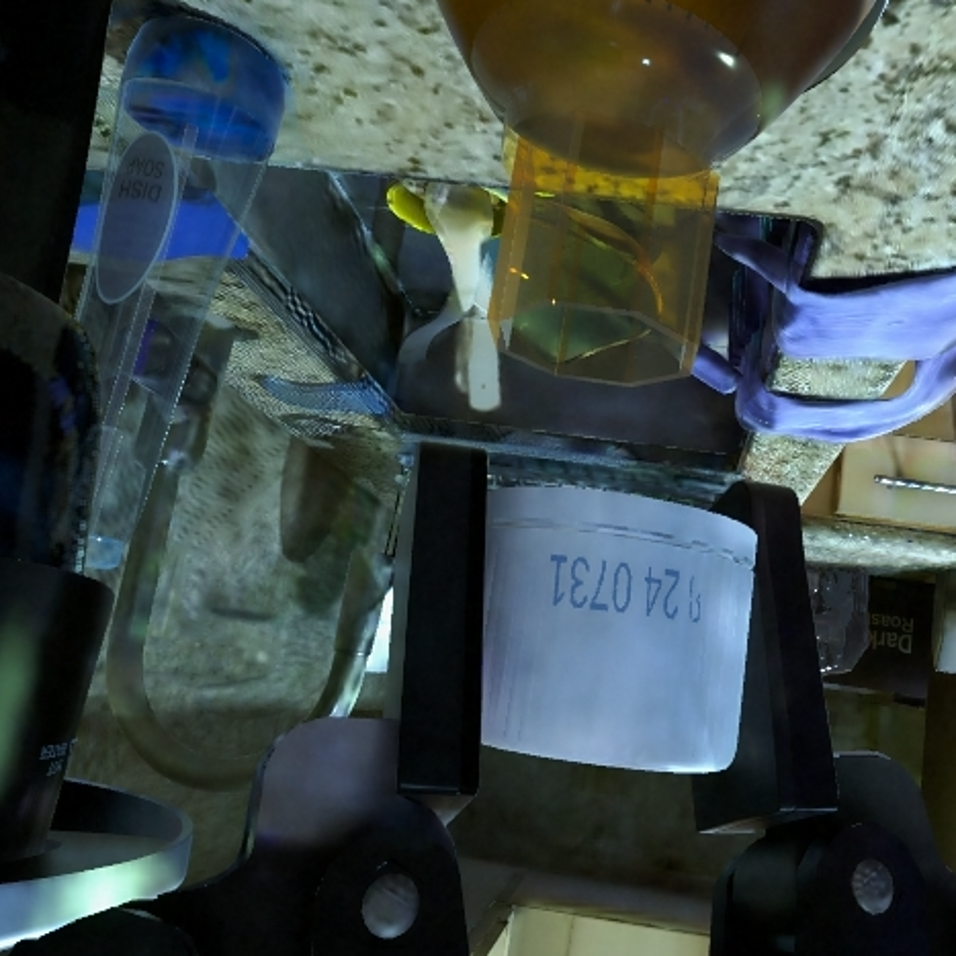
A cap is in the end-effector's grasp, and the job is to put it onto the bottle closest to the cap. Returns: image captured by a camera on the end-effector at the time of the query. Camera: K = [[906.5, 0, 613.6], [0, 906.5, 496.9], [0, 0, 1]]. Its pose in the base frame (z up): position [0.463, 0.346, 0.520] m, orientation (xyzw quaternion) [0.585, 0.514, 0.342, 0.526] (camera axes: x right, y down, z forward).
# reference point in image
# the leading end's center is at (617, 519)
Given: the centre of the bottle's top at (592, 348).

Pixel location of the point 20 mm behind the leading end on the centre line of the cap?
(592, 705)

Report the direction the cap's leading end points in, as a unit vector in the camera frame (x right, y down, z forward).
[0.13, -0.97, 0.20]

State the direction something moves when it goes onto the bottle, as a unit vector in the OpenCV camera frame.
[0.14, -0.97, 0.21]

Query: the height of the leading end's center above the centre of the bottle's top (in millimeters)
20 mm

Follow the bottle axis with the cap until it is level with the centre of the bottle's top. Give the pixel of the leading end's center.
(642, 346)

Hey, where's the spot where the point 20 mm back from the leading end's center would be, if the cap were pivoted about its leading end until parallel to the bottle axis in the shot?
(590, 705)

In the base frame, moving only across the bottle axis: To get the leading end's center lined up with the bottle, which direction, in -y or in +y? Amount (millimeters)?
-y, 6 mm

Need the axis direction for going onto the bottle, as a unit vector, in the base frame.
[0.00, 0.00, -1.00]

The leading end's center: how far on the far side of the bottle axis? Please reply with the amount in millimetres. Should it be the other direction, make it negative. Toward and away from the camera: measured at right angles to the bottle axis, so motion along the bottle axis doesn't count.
-3

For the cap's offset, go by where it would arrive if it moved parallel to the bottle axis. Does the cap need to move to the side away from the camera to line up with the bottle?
Yes

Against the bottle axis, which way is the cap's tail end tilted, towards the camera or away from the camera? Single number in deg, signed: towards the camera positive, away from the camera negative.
-1

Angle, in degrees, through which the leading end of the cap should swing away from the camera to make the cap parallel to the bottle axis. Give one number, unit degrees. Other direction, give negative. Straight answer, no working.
+1

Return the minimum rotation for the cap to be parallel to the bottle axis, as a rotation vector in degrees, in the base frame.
[0, -1, 0]

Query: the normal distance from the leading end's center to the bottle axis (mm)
6 mm
